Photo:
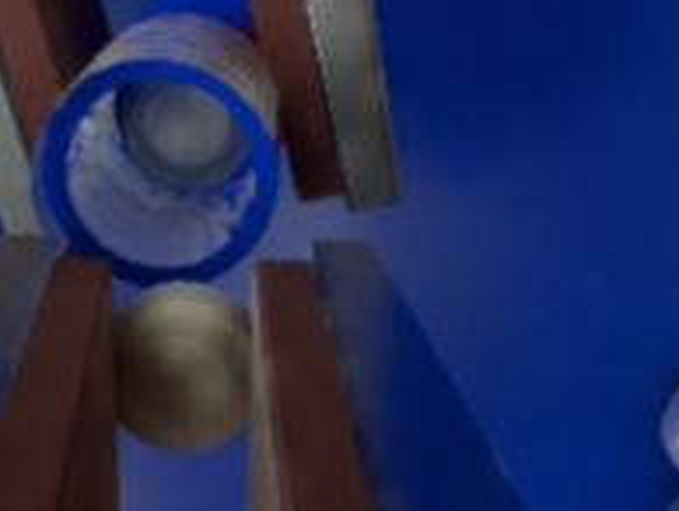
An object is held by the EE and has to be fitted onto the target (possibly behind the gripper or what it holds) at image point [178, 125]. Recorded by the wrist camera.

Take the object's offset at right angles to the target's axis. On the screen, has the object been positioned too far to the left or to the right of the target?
It has been positioned too far to the right.
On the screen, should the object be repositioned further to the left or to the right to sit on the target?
It should be repositioned further to the left.
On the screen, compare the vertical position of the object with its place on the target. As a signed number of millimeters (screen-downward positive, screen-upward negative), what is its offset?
+9.4 mm
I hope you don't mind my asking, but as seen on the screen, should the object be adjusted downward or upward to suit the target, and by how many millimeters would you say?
Upward, 9.4 mm
